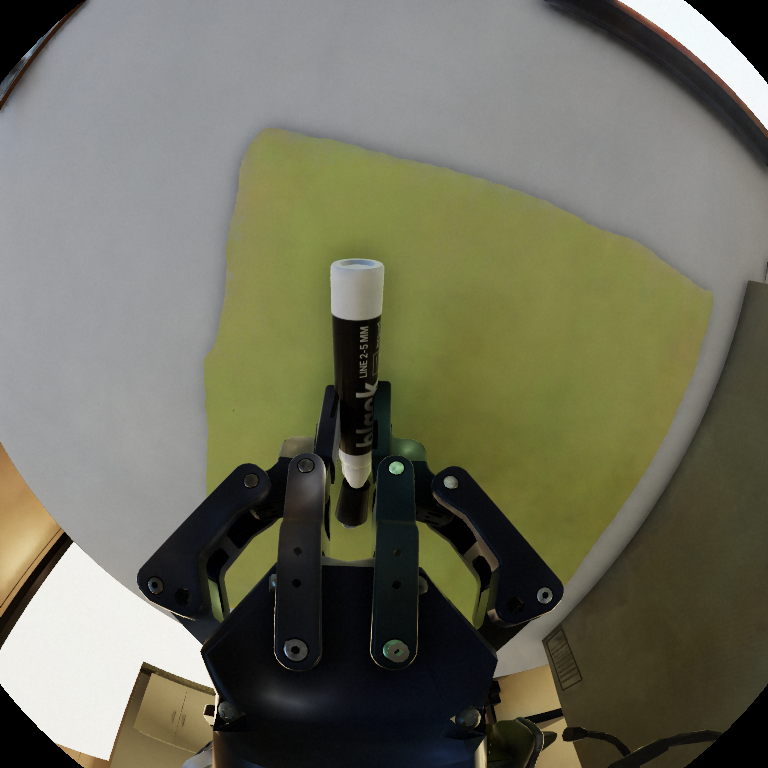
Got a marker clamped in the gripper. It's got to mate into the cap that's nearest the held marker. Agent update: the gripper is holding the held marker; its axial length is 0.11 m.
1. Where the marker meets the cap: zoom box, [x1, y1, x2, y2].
[300, 400, 430, 530]
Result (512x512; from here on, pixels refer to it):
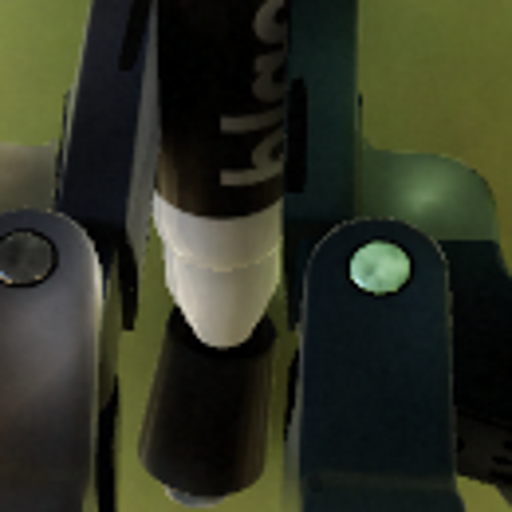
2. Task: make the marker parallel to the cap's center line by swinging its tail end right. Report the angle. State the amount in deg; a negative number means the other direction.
+6
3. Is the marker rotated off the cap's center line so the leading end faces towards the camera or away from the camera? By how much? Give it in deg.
14° away
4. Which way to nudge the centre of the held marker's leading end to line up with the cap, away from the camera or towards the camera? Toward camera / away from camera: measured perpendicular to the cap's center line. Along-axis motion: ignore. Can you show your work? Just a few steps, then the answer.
Leading end at [223, 324], cap at [221, 328]
Gap along the axis ≈ 3.0 mm
Pushed straight in, it lands at [220, 341]
Its miss has a component of 13.7 px towards the camera
Scale that way ≈ 4.41 px/mm
Offset = 13.7 / 4.41 = 3.1 mm
Final answer: Away
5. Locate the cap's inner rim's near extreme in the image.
[216, 360]
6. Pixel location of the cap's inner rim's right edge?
[275, 336]
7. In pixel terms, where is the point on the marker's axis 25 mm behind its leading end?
[221, 189]
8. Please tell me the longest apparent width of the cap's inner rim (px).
108
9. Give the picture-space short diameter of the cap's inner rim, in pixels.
64
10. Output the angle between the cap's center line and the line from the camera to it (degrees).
53
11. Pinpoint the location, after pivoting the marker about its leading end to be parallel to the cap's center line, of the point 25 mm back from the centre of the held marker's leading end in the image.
[249, 163]
